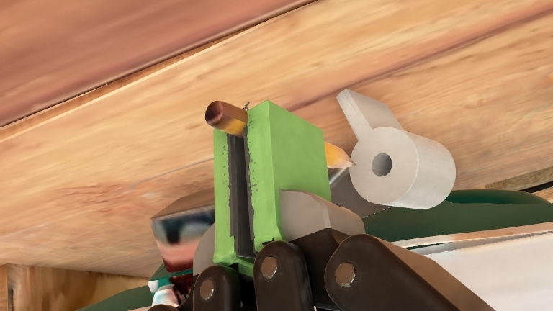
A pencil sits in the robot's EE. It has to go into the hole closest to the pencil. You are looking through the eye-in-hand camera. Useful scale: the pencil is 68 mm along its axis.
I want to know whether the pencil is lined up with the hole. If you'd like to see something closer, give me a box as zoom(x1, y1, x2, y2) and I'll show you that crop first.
zoom(310, 100, 420, 210)
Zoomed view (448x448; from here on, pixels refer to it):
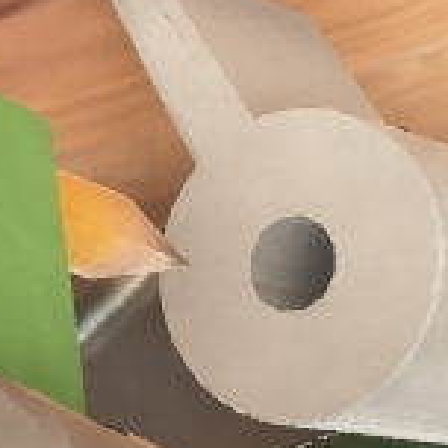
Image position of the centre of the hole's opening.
[292, 263]
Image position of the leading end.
[189, 266]
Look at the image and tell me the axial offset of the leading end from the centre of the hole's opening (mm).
14.3 mm
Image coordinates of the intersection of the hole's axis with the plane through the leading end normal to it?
[202, 243]
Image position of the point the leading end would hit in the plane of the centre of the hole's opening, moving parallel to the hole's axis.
[280, 284]
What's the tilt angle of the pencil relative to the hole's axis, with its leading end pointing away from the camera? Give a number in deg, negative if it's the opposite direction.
+1
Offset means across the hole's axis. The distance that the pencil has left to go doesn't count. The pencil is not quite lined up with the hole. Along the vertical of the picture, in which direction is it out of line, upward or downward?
Downward
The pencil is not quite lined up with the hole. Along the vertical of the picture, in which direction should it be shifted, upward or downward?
Upward
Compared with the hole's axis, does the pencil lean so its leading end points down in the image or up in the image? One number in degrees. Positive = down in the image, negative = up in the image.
+5
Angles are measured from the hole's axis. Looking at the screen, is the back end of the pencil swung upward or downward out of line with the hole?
upward
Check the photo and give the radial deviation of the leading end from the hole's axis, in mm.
2.2 mm
